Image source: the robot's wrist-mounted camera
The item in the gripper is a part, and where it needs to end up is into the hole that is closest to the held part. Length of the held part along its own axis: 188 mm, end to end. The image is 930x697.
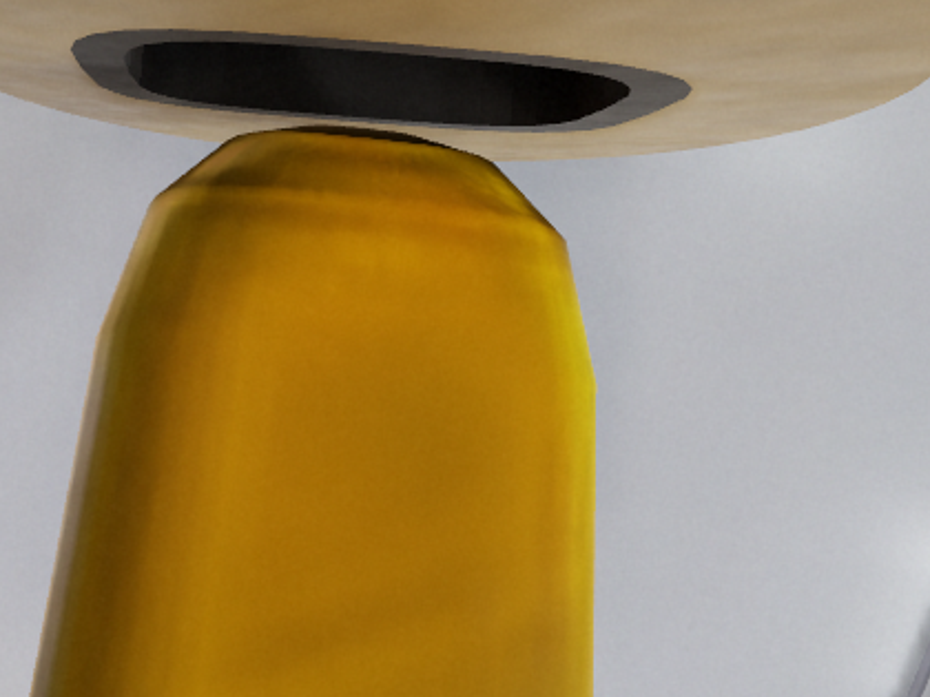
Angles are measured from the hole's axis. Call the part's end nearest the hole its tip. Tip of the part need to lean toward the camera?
Yes
